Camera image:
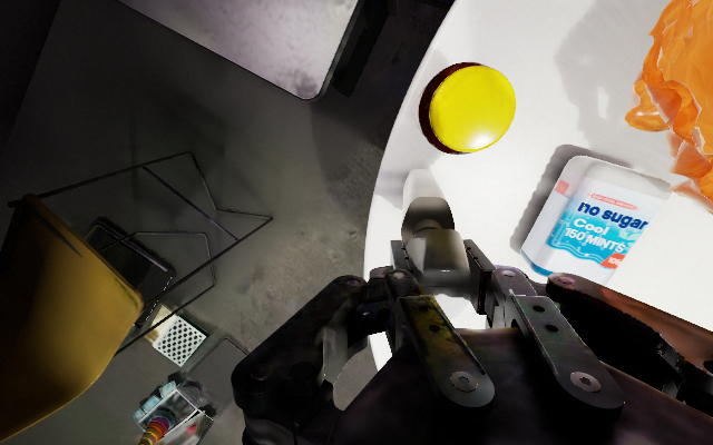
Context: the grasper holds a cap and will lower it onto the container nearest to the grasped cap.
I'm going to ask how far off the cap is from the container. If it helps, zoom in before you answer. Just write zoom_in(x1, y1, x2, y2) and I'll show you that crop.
zoom_in(380, 190, 510, 320)
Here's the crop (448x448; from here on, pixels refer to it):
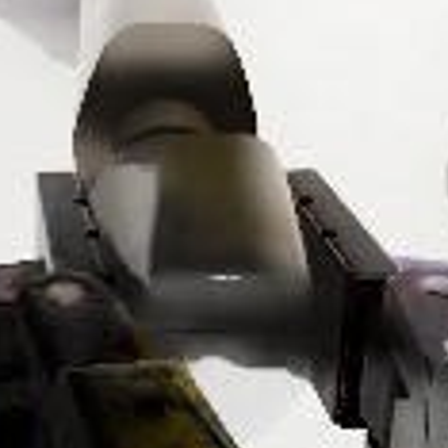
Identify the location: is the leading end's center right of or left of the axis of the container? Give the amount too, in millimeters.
Left, 0.4 mm
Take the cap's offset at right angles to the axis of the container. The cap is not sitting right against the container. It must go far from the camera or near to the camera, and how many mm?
Near to the camera, by 1.9 mm.
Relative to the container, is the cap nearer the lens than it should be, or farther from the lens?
Farther
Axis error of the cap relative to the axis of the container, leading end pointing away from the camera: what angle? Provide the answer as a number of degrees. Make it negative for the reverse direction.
-27
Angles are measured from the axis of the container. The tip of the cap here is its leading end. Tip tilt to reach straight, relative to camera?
27° away from the camera.
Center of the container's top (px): (171, 175)
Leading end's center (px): (180, 236)
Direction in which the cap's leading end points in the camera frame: [0.01, -0.71, 0.70]
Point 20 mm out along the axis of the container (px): (181, 229)
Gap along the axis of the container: 18.6 mm
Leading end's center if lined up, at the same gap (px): (181, 224)
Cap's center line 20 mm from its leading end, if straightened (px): (193, 304)
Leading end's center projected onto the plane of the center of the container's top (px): (171, 186)
